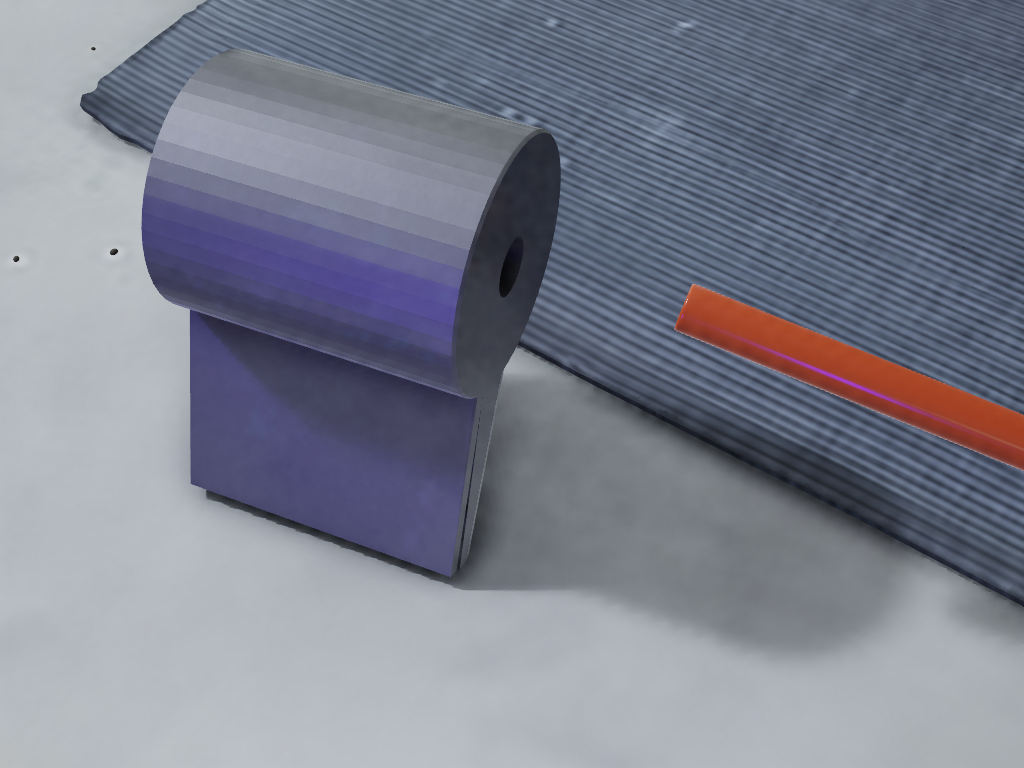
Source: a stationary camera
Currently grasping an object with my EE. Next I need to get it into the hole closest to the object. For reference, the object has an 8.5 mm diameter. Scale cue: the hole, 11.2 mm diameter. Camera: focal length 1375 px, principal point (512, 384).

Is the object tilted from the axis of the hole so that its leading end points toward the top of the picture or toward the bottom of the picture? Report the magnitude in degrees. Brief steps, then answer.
Leading end at (683, 306)
50 mm back along its center line: (966, 419)
If it were straight, that would be at (981, 393)
The difference has a component of 29.5 px toward the bottom of the picture
At about 6.17 px/mm, that's 29.5 / 6.17 = 4.8 mm
Its back end leans asin(4.8 / 50) = 6° that way, so its leading end points toward the top of the picture
Final answer: 6 degrees up
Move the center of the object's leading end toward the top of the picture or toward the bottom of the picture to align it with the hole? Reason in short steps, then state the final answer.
Leading end at (683, 306), hole at (511, 267)
Gap along the axis ≈ 31.4 mm
Pushed straight in, it lands at (511, 256)
Its miss has a component of 10.3 px toward the top of the picture
Scale that way ≈ 5.72 px/mm
Offset = 10.3 / 5.72 = 1.8 mm
Final answer: down
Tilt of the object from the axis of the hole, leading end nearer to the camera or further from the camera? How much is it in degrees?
7 degrees nearer
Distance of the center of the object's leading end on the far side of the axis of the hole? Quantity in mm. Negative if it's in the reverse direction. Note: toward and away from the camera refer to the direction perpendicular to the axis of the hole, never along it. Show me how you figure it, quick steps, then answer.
Leading end at (683, 306), hole at (511, 267)
Gap along the axis ≈ 31.4 mm
Pushed straight in, it lands at (511, 256)
Its miss has a component of 2.8 px nearer to the camera
Scale that way ≈ 1.53 px/mm
Offset = 2.8 / 1.53 = 1.8 mm
Final answer: -1.8
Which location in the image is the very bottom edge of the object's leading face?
(673, 329)
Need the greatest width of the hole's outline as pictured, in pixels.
63
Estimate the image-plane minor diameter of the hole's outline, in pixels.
17
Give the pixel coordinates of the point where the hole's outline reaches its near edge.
(503, 264)
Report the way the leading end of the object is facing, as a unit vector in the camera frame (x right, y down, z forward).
[-0.92, -0.38, 0.12]
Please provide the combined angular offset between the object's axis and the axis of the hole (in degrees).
9
